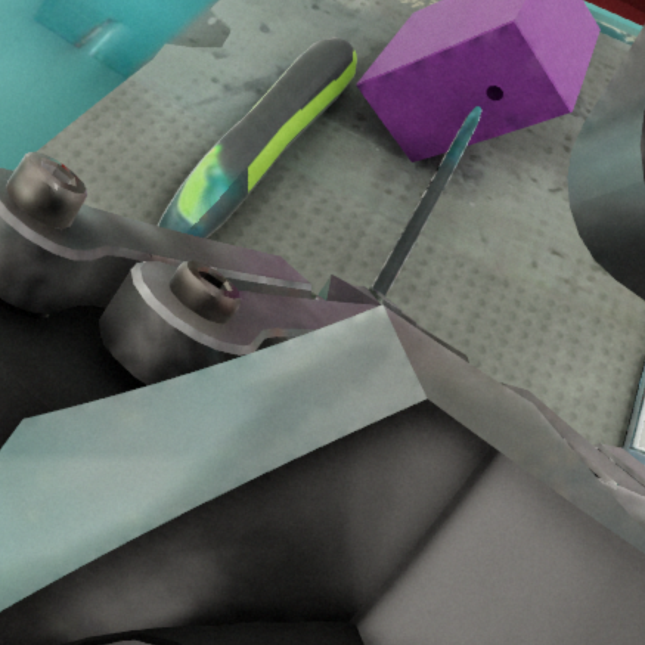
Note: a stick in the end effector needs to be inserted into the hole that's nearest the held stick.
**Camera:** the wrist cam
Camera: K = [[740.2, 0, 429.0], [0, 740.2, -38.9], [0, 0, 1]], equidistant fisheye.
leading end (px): (478, 108)
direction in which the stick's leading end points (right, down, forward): [0.40, -0.55, 0.73]
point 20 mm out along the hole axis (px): (471, 137)
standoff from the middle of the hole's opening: 6 mm

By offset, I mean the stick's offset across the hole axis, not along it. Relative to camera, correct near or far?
Near

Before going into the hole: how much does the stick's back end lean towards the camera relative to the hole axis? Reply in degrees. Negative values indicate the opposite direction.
-10

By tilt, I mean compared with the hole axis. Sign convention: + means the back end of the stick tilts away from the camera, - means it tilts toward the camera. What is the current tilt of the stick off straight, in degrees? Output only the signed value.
+10
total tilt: 10°
